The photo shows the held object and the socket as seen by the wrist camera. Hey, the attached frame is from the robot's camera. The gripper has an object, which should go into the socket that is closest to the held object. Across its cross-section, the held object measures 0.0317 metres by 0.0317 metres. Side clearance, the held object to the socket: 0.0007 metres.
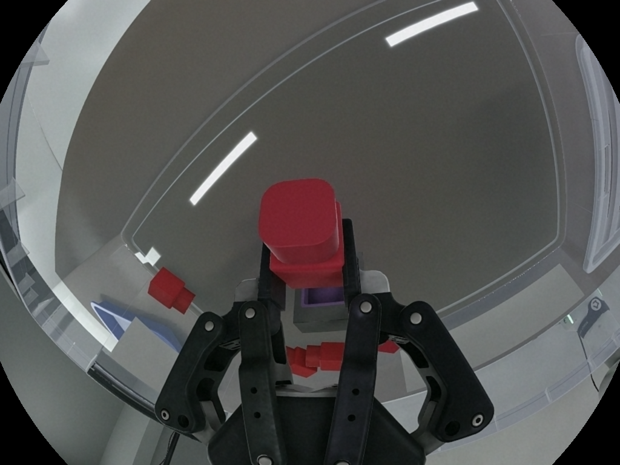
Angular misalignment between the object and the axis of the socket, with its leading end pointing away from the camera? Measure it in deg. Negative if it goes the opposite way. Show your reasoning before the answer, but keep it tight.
Leading end at (316, 261)
50 mm back along its center line: (300, 219)
If it were straight, that would be at (291, 195)
The difference has a component of 22.0 px toward the camera
At about 1.57 px/mm, that's 22.0 / 1.57 = 14.0 mm
Its tail end leans asin(14.0 / 50) = 16° that way, so its leading end points away from the camera
So: +16

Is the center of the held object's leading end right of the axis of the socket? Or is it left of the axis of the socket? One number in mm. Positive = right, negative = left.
0.0

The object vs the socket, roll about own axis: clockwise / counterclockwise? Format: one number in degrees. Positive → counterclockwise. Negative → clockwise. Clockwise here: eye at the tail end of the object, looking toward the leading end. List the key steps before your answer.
Across its leading end, its midline runs from (290, 262) to (344, 259)
Matched to the socket, that would run from (290, 263) to (344, 258)
So it's rolled about 2° clockwise
So: -2

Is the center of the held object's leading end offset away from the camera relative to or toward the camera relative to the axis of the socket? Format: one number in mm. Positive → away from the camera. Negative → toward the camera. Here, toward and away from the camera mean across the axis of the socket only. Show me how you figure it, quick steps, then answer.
Leading end at (316, 261), socket at (325, 283)
Gap along the axis ≈ 45.9 mm
Pushed straight in, it lands at (330, 294)
Its miss has a component of 12.7 px toward the camera
Scale that way ≈ 1.15 px/mm
Offset = 12.7 / 1.15 = 11.0 mm
So: -11.0
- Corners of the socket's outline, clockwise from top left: (305, 267), (345, 262), (348, 300), (303, 304)
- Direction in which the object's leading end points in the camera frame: [0.16, 0.43, 0.89]
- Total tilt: 16°
